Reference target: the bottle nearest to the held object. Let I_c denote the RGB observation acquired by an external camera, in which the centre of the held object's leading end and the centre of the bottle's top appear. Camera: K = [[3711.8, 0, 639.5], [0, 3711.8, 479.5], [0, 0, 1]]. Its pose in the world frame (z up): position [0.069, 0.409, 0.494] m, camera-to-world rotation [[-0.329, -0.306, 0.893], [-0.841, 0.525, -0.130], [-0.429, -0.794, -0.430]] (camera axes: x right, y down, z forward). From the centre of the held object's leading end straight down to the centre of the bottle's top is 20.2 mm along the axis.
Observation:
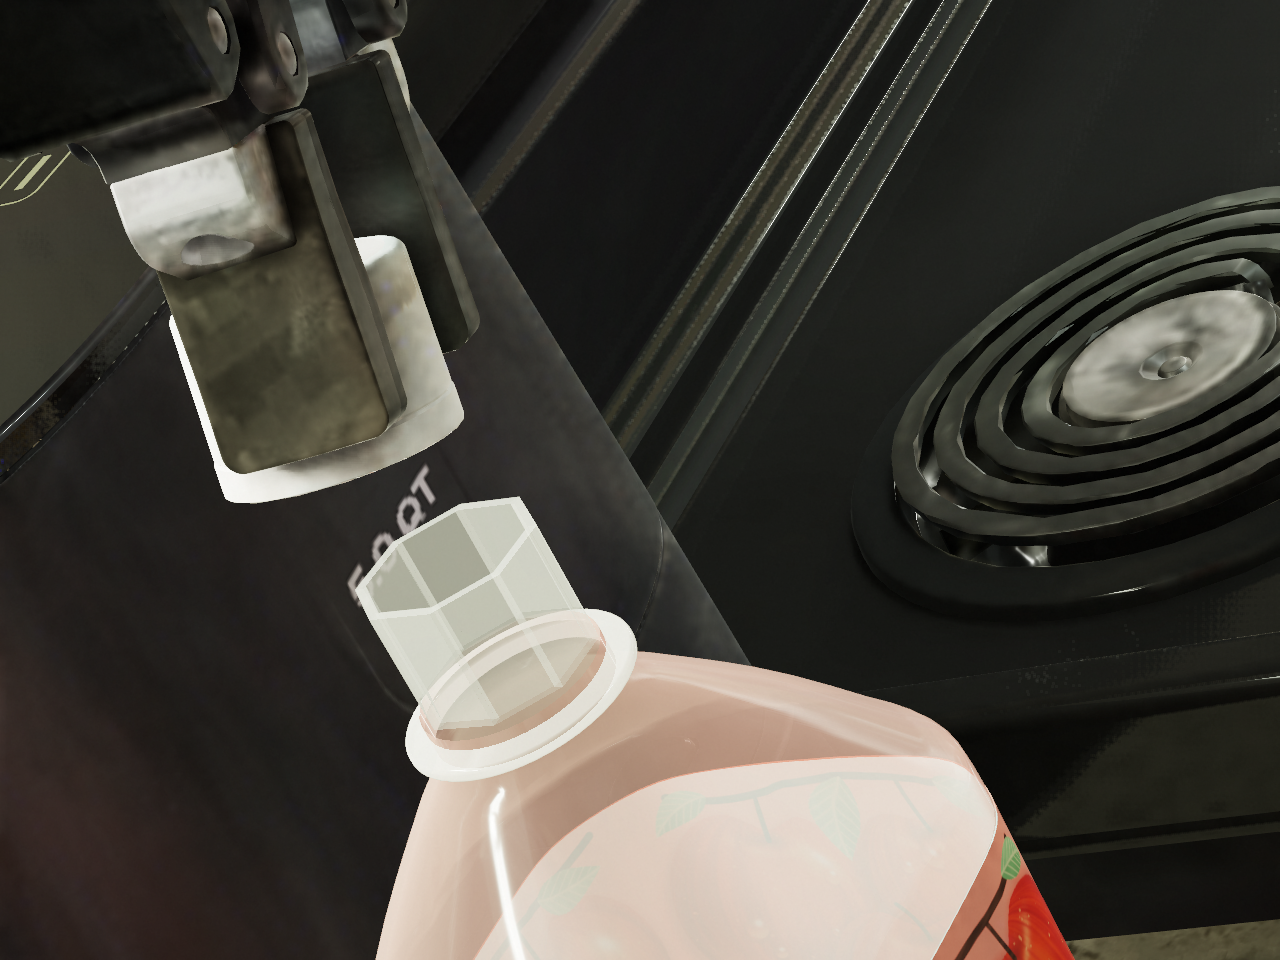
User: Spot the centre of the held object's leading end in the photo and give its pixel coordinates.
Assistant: (344, 456)
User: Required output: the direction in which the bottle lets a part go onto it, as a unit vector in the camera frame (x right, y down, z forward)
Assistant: [0.43, 0.79, 0.43]
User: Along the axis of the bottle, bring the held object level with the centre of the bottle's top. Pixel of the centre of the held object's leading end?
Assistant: (421, 587)
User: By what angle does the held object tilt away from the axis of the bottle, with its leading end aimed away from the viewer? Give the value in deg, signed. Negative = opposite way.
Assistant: -11
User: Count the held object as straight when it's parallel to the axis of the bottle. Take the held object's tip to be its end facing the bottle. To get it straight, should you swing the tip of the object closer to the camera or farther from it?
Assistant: farther
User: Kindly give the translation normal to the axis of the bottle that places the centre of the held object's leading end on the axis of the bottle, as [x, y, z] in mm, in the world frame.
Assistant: [3.8, -4.8, 0.0]
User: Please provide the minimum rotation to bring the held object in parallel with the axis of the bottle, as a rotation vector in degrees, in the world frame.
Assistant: [-12, -10, 0]
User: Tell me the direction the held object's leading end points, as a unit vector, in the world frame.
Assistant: [-0.18, 0.20, -0.96]
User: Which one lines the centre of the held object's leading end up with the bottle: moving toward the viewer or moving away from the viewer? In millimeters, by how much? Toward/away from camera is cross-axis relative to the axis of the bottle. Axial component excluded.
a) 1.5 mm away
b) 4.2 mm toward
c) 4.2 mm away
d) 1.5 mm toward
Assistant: c
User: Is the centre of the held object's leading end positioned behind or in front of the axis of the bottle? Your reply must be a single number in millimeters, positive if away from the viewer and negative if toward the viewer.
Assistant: -4.2
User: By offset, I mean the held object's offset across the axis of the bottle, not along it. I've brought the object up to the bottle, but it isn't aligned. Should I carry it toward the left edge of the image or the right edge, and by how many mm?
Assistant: The right edge, 4.5 mm
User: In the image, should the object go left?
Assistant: No
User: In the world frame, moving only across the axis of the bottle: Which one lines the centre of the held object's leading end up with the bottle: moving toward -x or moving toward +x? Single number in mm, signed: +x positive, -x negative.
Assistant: 3.8
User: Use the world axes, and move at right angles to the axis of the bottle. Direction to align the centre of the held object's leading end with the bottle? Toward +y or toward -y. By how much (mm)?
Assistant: -y, 4.8 mm
